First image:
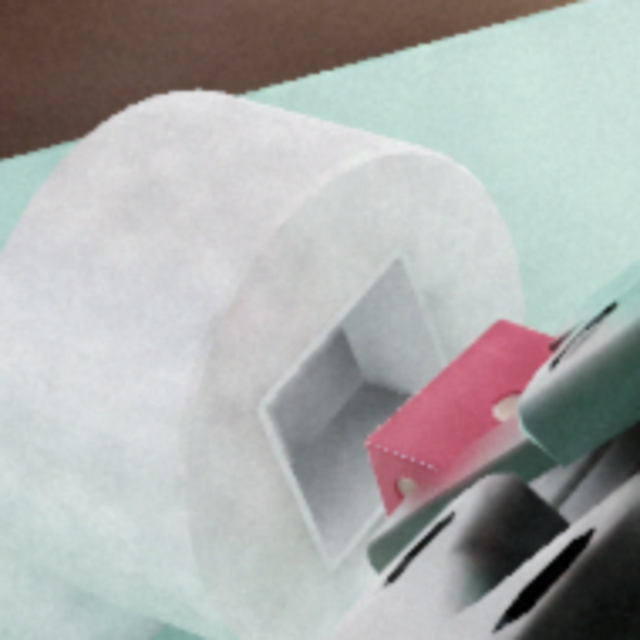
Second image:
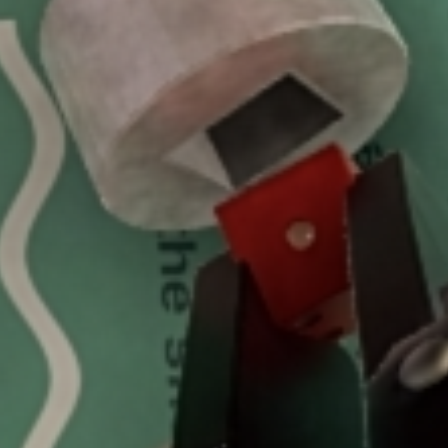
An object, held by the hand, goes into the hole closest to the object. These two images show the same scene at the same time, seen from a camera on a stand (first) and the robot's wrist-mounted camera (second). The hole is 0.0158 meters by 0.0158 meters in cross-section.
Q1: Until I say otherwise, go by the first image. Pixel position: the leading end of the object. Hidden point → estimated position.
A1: (453, 457)
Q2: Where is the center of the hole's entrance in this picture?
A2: (366, 409)
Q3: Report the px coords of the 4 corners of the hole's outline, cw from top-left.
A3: (399, 253), (459, 410), (332, 563), (264, 407)
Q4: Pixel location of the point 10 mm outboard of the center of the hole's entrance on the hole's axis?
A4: (479, 445)
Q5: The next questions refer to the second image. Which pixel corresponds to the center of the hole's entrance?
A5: (259, 135)
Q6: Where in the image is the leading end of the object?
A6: (295, 194)
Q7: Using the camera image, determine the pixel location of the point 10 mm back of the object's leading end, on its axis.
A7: (332, 273)
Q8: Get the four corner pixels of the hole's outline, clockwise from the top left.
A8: (167, 156), (288, 71), (345, 115), (234, 191)
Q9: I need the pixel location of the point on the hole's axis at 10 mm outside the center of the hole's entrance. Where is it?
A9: (300, 210)
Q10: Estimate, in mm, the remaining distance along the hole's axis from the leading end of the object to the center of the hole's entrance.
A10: 7.2 mm
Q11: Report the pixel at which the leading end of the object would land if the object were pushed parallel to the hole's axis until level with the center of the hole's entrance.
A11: (266, 141)
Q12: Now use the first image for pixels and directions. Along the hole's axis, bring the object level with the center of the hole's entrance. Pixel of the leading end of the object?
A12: (372, 431)
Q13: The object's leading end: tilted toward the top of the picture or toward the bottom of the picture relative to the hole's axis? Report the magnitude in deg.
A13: Up, 2°
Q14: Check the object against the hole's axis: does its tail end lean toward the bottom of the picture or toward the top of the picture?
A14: Down
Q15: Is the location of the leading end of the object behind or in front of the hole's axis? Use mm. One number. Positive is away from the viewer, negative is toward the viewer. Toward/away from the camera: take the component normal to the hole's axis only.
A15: +1.6
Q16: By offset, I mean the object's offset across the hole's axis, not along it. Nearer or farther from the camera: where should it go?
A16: nearer
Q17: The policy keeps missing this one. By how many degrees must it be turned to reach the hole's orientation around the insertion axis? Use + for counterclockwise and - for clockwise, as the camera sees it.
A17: 6°
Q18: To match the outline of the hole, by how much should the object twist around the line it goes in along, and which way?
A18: Anticlockwise, 6°.
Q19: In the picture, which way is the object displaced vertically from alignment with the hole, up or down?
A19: Down
